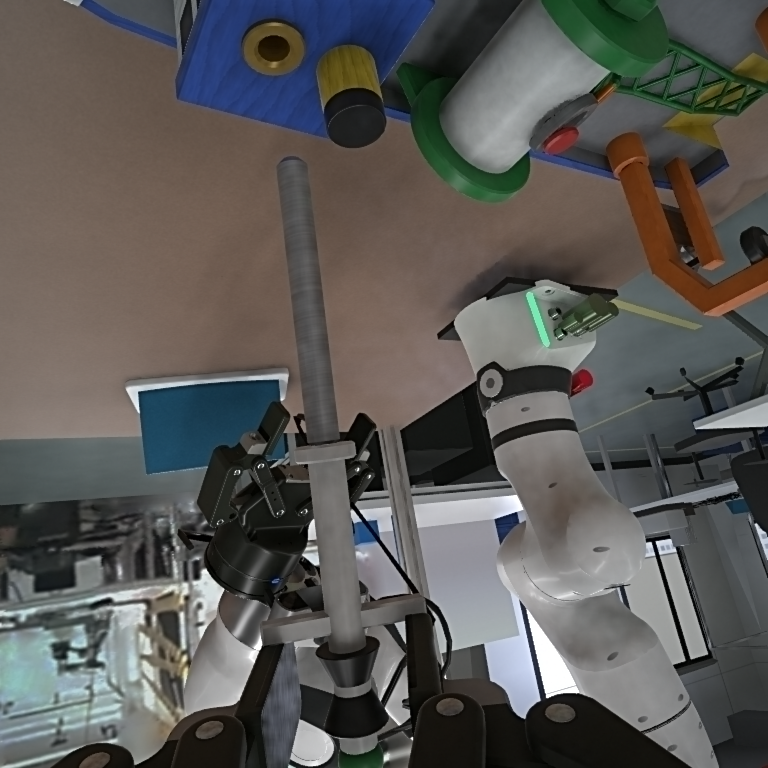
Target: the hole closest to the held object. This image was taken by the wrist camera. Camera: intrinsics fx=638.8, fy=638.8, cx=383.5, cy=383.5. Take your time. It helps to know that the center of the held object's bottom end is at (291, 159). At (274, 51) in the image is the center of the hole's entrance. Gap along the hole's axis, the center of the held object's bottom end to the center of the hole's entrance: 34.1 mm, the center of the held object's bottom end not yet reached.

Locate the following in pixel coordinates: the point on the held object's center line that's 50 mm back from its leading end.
(313, 355)
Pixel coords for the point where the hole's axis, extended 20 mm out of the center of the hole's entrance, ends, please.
(282, 110)
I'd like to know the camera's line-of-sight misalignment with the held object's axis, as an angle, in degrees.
66.7 deg
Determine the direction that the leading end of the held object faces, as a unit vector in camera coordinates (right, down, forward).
[-0.12, -0.99, 0.06]
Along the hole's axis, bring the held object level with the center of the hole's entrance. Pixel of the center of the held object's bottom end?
(276, 56)
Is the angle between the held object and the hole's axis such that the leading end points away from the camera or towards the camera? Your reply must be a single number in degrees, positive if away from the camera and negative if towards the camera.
-15.8
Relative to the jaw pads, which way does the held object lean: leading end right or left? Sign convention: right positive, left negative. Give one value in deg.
-0.7
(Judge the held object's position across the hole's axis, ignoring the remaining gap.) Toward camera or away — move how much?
2 mm toward the camera.
